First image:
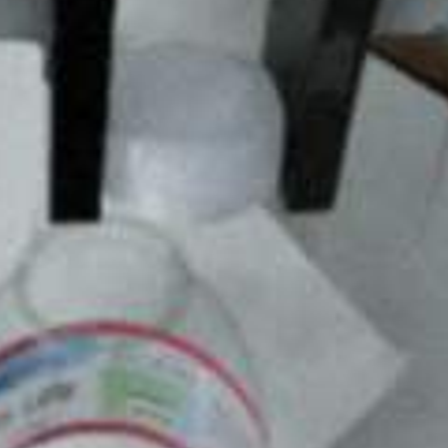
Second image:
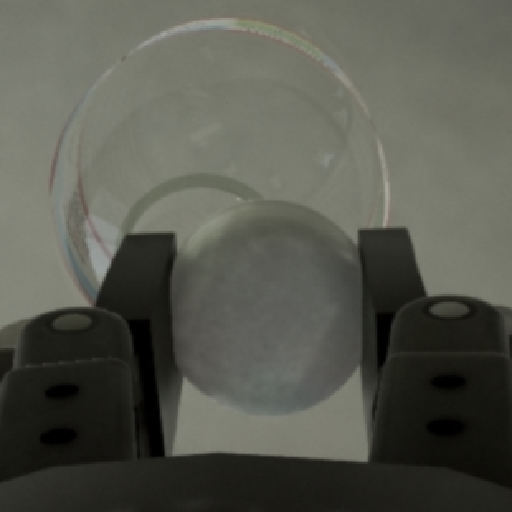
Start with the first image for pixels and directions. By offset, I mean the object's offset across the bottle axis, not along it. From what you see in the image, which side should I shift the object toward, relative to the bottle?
The left
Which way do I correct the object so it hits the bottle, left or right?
left
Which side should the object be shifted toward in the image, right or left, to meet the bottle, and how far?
Left, 10.5 mm
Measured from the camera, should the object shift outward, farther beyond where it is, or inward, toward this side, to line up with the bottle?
Inward
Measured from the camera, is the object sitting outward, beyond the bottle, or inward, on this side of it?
Outward
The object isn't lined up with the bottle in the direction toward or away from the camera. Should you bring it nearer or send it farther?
Nearer
